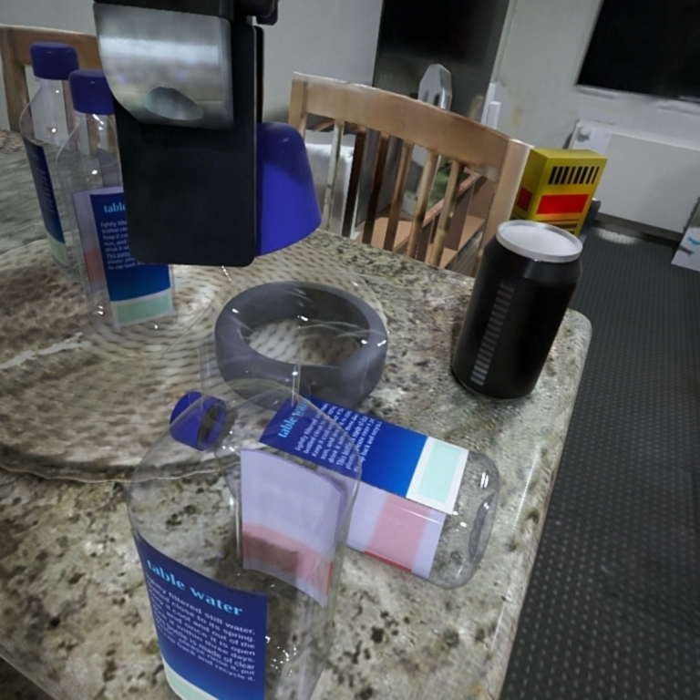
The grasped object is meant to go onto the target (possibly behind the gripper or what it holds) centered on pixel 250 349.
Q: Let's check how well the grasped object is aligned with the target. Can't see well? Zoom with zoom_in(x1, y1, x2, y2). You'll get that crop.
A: zoom_in(130, 150, 410, 430)
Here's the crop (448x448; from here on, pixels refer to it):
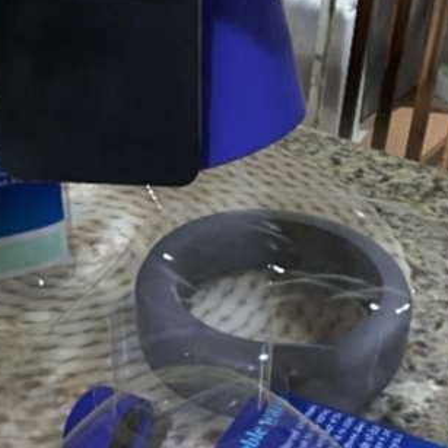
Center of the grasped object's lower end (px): [192, 135]
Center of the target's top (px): [192, 318]
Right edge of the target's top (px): [274, 318]
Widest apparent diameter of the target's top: 165 px
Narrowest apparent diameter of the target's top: 96 px
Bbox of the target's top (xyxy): [108, 274, 273, 370]
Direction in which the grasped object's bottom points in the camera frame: [0.18, 0.84, 0.51]

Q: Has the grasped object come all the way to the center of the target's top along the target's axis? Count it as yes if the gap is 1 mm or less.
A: No
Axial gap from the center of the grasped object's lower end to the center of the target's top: 0.0315 m
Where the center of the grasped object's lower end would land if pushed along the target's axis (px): [193, 324]

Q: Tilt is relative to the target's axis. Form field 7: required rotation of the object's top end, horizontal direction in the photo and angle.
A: Right, 15°

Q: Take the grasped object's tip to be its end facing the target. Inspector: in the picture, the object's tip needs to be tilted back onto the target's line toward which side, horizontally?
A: Left

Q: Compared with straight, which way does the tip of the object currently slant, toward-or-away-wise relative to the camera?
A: Toward the camera

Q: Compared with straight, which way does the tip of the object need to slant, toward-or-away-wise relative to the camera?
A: Away from the camera

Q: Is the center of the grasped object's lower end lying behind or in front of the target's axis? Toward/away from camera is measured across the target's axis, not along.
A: In front

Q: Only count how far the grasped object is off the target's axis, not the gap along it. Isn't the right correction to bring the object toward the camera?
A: No
